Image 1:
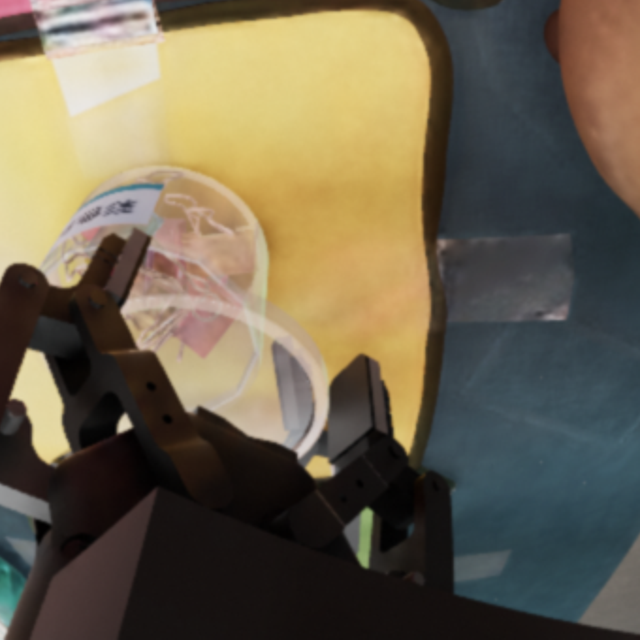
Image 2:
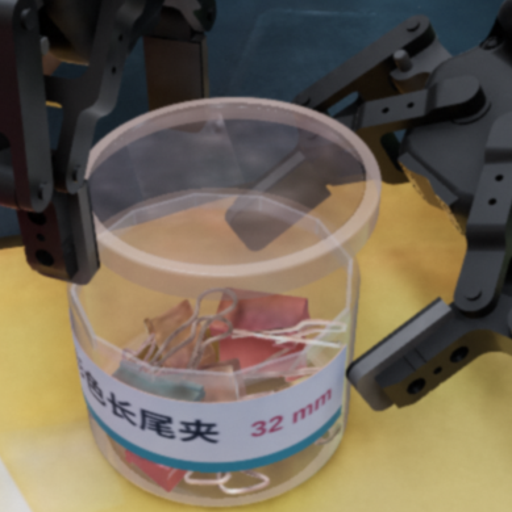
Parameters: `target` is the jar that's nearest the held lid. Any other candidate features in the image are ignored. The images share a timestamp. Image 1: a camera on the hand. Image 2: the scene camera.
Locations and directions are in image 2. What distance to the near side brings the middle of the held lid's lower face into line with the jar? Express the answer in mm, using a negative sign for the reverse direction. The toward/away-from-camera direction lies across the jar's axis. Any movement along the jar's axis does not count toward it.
23.4
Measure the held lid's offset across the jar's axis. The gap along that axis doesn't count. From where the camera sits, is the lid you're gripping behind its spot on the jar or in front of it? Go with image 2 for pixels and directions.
Behind
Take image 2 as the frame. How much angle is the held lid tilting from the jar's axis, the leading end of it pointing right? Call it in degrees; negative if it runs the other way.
0
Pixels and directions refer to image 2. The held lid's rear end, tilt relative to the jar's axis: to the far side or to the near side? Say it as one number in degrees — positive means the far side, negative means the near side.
-1
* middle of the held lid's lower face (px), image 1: (192, 387)
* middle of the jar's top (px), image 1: (139, 342)
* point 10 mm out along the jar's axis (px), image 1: (133, 360)
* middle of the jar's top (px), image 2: (211, 274)
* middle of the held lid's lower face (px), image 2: (225, 199)
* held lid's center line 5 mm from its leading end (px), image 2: (224, 187)
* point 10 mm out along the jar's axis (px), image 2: (210, 251)
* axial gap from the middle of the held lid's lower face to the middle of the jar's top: 12.7 mm
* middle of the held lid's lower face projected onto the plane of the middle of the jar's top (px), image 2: (226, 229)
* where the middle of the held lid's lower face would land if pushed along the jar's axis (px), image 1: (197, 364)
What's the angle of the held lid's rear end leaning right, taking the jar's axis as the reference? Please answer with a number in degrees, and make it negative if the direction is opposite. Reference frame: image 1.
0
